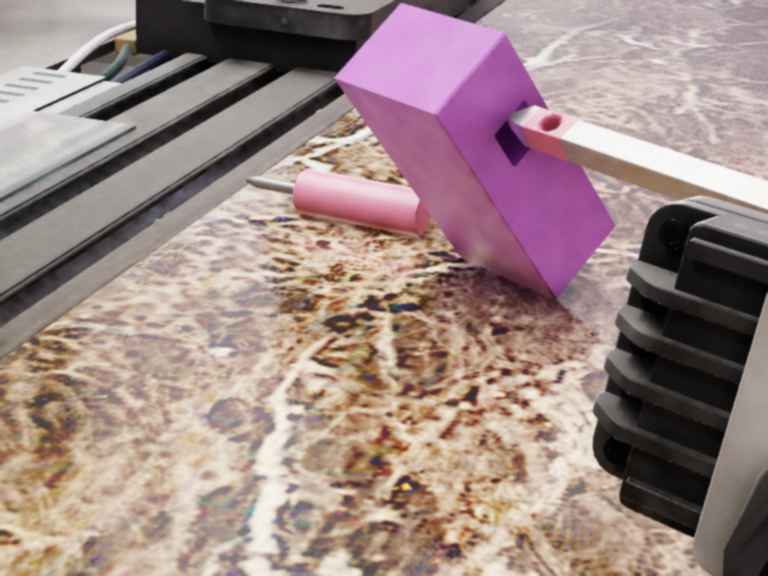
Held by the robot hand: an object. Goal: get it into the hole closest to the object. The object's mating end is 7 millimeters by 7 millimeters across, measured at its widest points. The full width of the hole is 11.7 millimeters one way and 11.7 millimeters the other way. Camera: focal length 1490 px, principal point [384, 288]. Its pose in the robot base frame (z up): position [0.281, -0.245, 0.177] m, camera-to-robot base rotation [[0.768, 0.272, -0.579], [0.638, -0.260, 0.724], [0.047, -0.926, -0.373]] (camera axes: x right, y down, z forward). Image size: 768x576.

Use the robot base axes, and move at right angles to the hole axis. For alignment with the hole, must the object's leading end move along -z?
yes
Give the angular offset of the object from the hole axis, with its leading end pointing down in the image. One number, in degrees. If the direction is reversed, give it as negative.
0
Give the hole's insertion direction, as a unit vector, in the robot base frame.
[-0.98, 0.20, 0.00]
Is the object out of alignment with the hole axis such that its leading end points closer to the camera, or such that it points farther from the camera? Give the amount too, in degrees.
0°
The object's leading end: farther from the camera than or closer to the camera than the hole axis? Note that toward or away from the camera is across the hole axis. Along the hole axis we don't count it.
closer
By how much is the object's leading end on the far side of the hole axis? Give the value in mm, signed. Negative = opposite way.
-4.5
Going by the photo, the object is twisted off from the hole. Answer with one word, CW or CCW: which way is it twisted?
CW
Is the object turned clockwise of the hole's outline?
Yes.
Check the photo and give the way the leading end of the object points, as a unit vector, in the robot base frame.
[-0.98, 0.19, 0.00]
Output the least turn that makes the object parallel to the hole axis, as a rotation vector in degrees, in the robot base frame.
[0, 0, -1]
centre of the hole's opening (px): [519, 133]
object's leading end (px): [511, 119]
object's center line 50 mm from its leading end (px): [678, 176]
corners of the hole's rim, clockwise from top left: [524, 99], [544, 132], [514, 168], [493, 135]
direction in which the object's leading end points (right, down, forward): [-0.64, -0.32, 0.70]
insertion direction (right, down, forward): [-0.63, -0.32, 0.71]
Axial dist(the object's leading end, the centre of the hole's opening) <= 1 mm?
yes
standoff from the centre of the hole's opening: 0.4 mm
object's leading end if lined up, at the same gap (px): [520, 134]
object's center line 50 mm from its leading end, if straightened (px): [677, 176]
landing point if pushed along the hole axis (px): [510, 119]
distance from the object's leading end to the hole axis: 5.2 mm
